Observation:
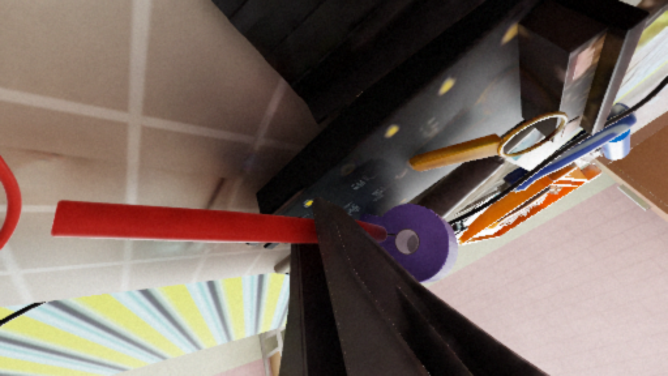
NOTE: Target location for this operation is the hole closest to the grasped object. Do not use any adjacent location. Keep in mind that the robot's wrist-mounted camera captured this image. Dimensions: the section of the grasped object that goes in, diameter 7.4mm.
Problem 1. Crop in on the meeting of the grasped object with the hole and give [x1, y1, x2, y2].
[340, 150, 480, 290]
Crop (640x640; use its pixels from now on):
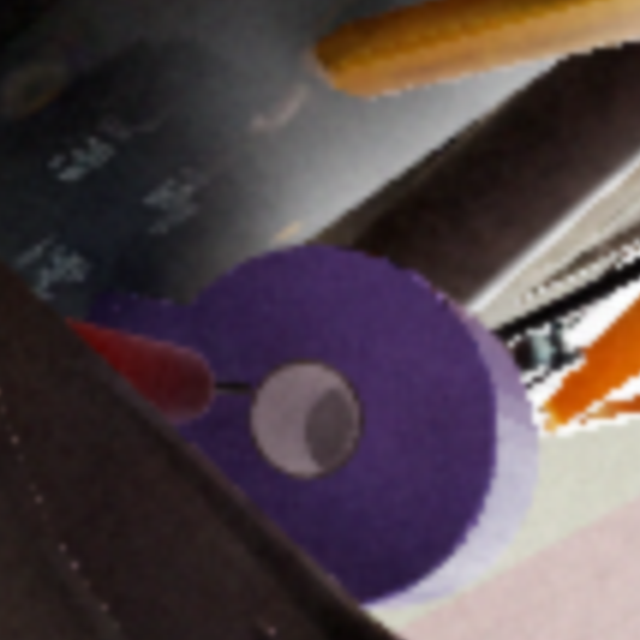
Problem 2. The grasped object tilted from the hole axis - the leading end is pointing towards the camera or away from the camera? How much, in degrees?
Towards, 3°
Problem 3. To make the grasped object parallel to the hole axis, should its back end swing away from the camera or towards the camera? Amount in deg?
Towards, 3°
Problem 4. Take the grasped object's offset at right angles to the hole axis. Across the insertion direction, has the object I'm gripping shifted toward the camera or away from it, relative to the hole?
It has shifted away from the camera.
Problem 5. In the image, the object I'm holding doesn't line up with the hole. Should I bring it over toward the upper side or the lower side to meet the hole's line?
lower
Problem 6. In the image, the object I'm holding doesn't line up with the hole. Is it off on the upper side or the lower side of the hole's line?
upper
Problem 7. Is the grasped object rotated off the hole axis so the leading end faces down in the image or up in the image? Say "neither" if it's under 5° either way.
Up
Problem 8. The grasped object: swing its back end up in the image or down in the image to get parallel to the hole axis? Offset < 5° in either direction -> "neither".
Up
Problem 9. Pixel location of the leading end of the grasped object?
x=251, y=388
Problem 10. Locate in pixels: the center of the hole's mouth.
x=304, y=418
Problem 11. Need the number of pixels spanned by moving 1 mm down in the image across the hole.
9.7
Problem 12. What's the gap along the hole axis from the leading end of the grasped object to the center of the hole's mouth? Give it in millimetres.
2 mm
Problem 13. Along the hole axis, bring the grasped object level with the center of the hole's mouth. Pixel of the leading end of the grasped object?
x=258, y=391
